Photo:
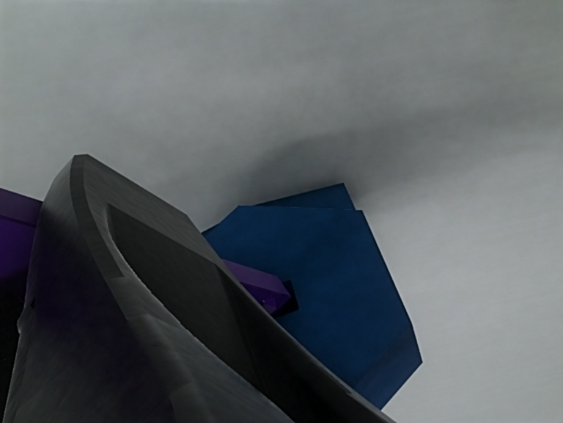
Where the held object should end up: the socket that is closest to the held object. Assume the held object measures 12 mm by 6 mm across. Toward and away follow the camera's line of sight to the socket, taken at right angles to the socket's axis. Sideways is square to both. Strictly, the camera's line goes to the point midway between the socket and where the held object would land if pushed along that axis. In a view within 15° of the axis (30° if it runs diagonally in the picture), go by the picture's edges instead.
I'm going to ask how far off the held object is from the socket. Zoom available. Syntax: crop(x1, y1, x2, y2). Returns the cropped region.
crop(170, 250, 320, 400)
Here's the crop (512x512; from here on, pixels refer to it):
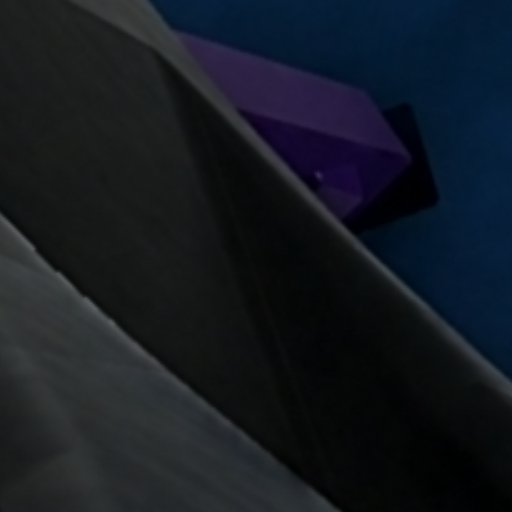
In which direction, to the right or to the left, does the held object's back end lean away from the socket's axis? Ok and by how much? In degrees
left, 23°
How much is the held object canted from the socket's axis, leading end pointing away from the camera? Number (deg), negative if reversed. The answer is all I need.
12
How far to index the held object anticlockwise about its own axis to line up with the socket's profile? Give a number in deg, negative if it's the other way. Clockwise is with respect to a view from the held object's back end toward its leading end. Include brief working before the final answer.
Across its leading end, its midline runs from [255, 254] to [390, 124]
Matched to the socket, that would run from [245, 234] to [400, 144]
So it's rolled about 14° anticlockwise
Answer: -14
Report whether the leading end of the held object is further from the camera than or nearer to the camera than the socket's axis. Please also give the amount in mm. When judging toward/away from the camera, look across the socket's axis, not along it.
nearer, 2.7 mm
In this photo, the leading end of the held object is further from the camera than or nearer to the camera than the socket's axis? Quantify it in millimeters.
nearer, 2.7 mm
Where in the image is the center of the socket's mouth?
[320, 190]
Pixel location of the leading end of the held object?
[322, 190]
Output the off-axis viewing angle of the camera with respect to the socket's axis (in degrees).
36°
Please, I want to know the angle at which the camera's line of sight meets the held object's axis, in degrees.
32°
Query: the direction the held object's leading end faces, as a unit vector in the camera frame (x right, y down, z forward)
[0.50, 0.25, 0.83]
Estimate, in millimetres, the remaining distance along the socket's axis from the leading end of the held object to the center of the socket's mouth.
3.6 mm
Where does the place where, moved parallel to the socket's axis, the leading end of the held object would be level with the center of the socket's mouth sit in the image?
[339, 219]
